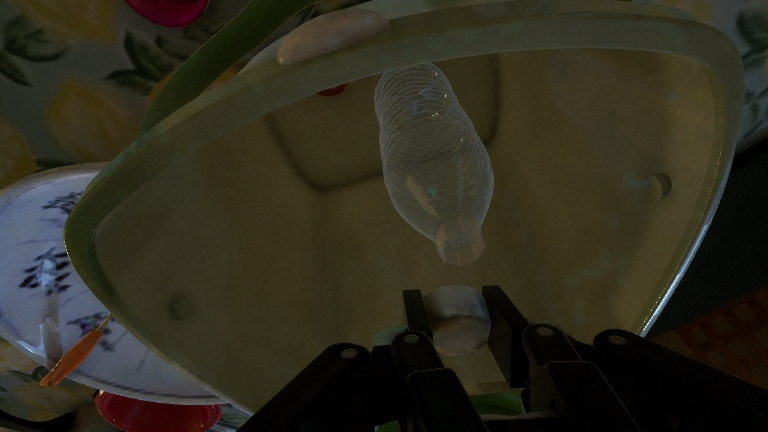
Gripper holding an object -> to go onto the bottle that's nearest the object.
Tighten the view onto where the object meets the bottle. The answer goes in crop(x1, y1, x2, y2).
crop(320, 190, 500, 370)
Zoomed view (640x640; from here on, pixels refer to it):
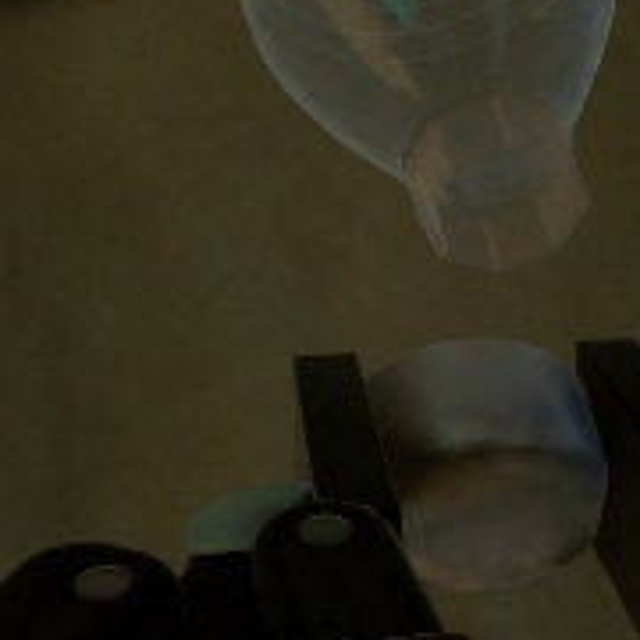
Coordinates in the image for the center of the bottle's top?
[504, 210]
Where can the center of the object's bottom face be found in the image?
[464, 415]
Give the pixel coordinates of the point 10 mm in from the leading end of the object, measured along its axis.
[479, 489]
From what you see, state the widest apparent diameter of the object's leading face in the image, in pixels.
248 px
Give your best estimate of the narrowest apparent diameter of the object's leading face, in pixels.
154 px
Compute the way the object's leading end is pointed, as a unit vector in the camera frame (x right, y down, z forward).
[-0.04, -0.63, 0.78]
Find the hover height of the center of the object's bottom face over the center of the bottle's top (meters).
0.034 m
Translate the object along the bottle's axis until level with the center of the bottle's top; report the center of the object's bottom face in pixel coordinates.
[414, 215]
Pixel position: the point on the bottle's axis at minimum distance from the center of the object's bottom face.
[568, 408]
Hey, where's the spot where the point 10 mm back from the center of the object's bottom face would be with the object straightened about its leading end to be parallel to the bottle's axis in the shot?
[482, 487]
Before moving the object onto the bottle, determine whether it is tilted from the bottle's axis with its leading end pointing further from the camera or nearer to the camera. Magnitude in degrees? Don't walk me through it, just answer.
Nearer, 1°
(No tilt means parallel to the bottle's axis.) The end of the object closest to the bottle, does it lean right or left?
It leans right.
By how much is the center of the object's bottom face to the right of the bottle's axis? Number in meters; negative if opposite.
-0.012
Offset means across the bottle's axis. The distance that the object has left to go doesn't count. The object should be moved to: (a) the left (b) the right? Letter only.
b
